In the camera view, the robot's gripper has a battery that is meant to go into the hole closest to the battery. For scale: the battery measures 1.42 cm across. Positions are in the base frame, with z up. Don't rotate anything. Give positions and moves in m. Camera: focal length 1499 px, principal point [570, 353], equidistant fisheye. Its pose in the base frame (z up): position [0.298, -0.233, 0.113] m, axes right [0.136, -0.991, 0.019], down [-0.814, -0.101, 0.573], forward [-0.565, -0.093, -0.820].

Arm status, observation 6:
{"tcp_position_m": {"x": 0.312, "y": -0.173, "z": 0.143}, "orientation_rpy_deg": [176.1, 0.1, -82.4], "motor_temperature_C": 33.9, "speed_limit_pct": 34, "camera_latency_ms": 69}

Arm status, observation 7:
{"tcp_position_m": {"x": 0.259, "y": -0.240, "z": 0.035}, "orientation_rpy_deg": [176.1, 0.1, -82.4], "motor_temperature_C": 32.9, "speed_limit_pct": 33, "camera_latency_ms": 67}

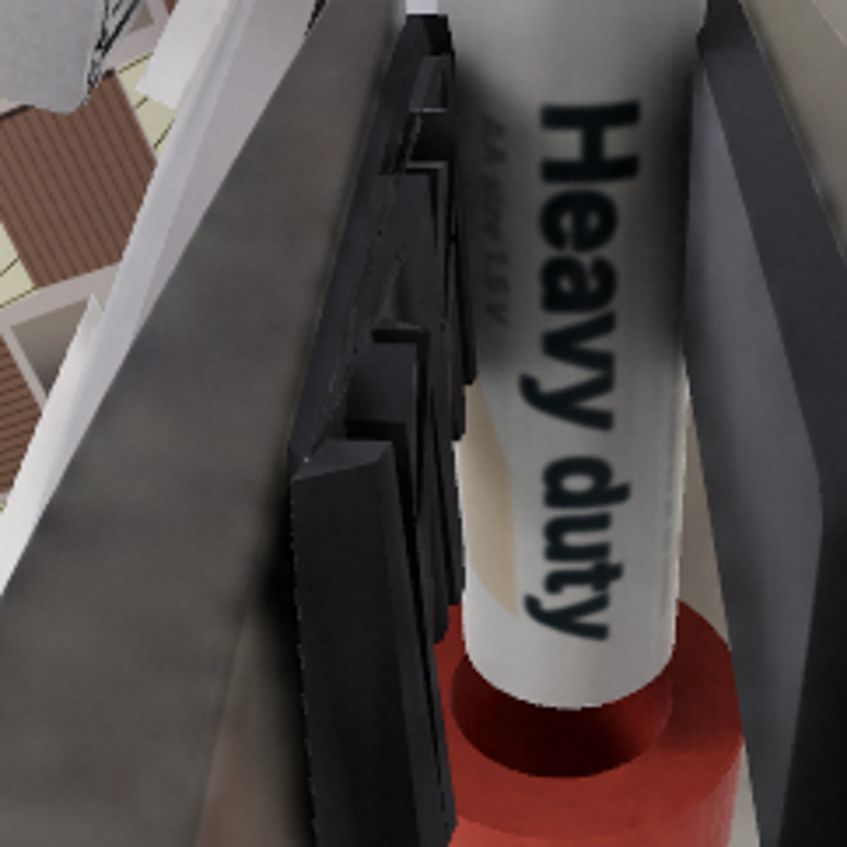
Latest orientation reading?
[176.1, 0.1, -82.4]
